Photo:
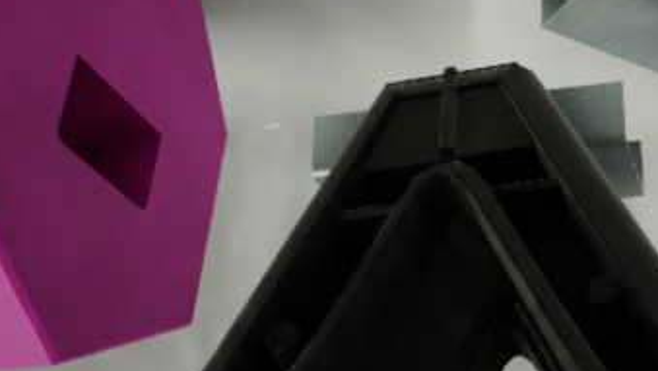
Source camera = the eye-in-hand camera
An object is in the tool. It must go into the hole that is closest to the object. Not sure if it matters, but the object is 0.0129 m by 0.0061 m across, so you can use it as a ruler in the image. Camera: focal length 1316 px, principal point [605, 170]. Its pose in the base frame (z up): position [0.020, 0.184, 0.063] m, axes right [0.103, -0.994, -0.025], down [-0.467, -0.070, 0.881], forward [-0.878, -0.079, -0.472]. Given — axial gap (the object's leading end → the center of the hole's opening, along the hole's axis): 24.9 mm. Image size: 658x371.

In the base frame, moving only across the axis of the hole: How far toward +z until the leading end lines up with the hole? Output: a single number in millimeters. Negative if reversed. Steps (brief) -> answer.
Move toward the bottom of the picture ≈ -5.9 mm, along [-0.49, -0.17, 0.86]
Move further from the camera ≈ 2.4 mm, along [-0.81, -0.27, -0.52]
z: -5.9 × 0.86 + 2.4 × -0.52 = -6.3 mm
So: -6.3
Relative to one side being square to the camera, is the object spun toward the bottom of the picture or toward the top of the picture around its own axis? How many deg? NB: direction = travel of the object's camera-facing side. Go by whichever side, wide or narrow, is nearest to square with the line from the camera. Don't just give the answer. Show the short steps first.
Across its leading end, its midline runs from [335, 204] to [338, 146]
Square to the camera, that would run from [340, 206] to [333, 143]
So it's rolled about 26° toward the top of the picture
So: Up, 26°
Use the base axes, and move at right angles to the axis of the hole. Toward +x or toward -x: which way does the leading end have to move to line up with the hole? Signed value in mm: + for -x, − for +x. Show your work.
Move toward the bottom of the picture ≈ -5.9 mm, along [-0.49, -0.17, 0.86]
Move further from the camera ≈ 2.4 mm, along [-0.81, -0.27, -0.52]
x: -5.9 × -0.49 + 2.4 × -0.81 = 0.9 mm
So: -0.9
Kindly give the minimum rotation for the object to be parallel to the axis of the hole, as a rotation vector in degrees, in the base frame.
[-3, -1, 4]
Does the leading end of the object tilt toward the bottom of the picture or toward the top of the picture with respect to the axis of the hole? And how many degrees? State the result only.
Down, 1°
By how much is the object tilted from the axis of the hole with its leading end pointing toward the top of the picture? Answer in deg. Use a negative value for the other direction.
-1
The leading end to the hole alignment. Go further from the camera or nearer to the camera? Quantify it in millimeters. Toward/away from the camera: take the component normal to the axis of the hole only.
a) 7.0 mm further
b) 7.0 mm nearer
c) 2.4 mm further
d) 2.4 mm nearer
c
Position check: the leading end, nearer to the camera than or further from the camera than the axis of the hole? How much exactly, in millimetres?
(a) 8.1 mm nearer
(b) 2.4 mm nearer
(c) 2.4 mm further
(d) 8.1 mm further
b
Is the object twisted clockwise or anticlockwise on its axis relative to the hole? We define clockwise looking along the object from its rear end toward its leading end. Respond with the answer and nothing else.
Anticlockwise
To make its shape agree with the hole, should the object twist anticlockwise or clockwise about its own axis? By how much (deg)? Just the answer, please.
Clockwise, 5°
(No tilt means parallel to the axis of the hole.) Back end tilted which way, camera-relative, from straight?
Away from the camera.
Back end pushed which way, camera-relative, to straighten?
Toward the camera.
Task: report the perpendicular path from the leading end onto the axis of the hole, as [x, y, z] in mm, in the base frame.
[0.9, 0.3, -6.3]
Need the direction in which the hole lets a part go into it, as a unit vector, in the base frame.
[-0.32, 0.95, 0.00]
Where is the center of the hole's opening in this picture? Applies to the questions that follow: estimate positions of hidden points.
[112, 136]
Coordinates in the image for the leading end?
[337, 174]
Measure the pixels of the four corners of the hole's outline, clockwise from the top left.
[77, 53], [161, 135], [145, 213], [55, 137]
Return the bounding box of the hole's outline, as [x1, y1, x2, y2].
[55, 53, 161, 213]
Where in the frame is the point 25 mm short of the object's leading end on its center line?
[593, 146]
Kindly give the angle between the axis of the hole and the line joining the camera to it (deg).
58°
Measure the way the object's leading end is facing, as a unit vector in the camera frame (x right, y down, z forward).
[-0.99, 0.11, 0.12]
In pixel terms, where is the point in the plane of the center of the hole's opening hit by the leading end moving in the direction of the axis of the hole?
[104, 195]
